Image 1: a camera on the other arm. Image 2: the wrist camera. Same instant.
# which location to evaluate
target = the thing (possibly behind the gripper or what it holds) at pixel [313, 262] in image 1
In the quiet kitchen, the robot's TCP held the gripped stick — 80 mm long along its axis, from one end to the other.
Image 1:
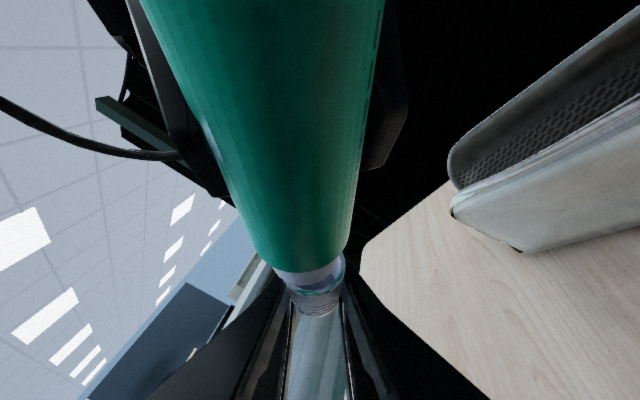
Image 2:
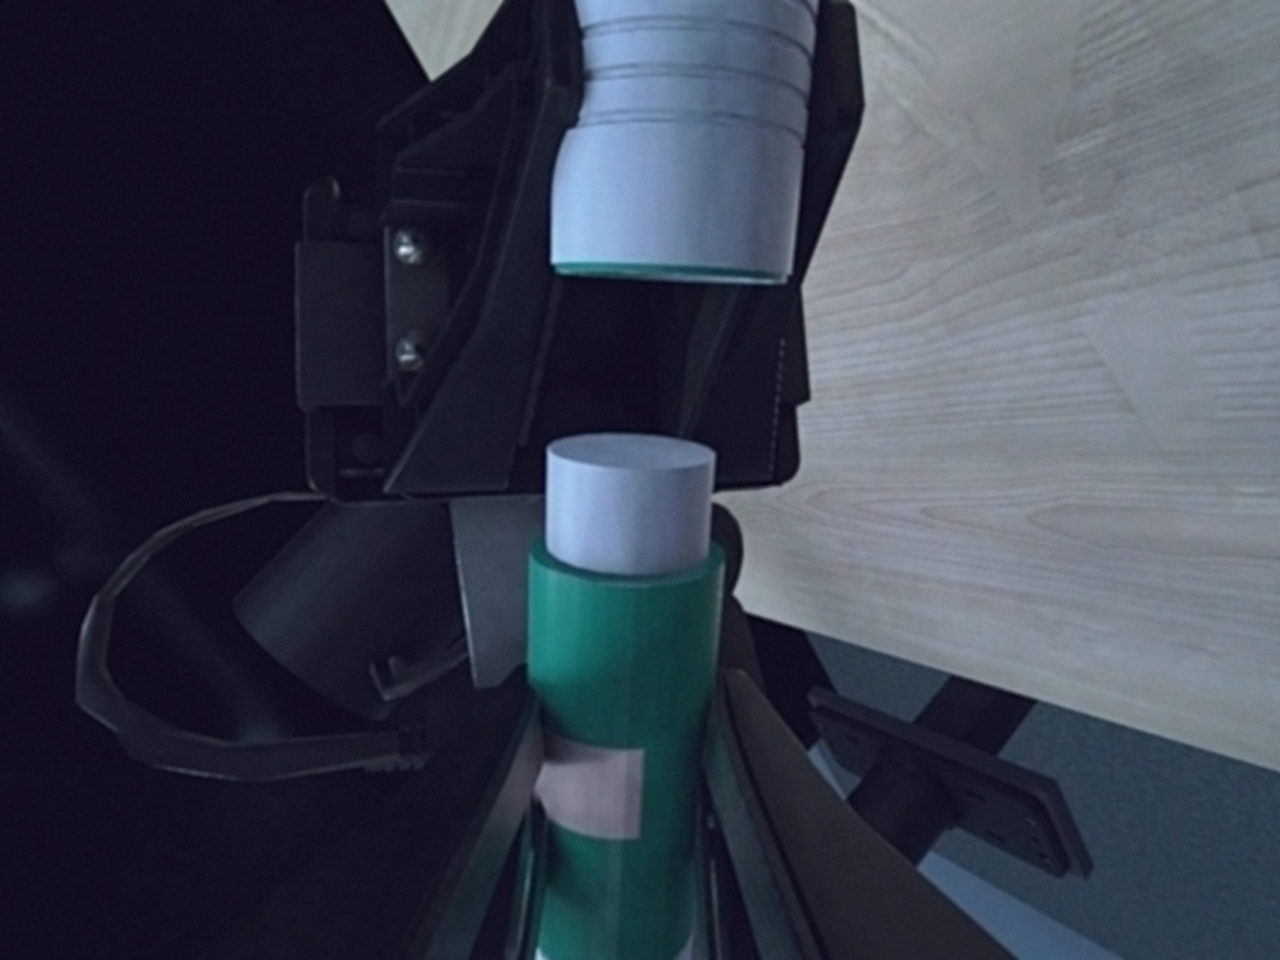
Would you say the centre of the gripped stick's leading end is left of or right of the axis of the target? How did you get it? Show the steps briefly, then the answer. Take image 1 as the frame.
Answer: Leading end at [304, 251], target at [313, 262]
Gap along the axis ≈ 19.9 mm
Pushed straight in, it lands at [308, 278]
Its miss has a component of 6.5 px left
Scale that way ≈ 2.7 px/mm
Offset = 6.5 / 2.7 = 2.4 mm
Final answer: left

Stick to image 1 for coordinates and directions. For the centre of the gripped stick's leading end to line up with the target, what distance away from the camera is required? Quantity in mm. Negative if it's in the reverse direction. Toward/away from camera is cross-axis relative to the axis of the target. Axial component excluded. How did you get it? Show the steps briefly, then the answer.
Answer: Image 1: leading end at [304, 251], target at [313, 262]
Image 2: leading end at [632, 449], target at [670, 277]
Let g be the gap along the axis, d the offset away from image 1's camera, and s the offset to the right in image 1
s ≈ -2.4 mm
In image 1 it looks 3.2 mm out along the axis: 0.44 g + 0.9 d + 0.03 s = 3.2
In image 2 it looks 20.1 mm out along the axis: 1.0 g - 0.02 d = 20.1
Solving: g = 20.0 mm, d = -6.1 mm
Final answer: 6.1

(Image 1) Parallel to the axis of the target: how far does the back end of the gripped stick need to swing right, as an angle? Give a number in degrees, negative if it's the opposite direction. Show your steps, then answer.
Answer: Leading end at [304, 251]
30 mm back along its center line: [293, 172]
If it were straight, that would be at [294, 173]
The difference has a component of 0.2 px left
At about 5.29 px/mm, that's 0.2 / 5.29 = 0.0 mm
Its back end leans asin(0.0 / 30) = 0° that way
Final answer: 0
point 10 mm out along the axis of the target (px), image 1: [311, 248]
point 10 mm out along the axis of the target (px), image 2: [665, 372]
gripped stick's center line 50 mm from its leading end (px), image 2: [615, 808]
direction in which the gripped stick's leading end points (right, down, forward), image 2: [0.05, -0.97, -0.24]
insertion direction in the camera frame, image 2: [0.05, -0.97, -0.25]
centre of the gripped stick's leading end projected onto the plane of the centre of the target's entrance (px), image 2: [639, 277]
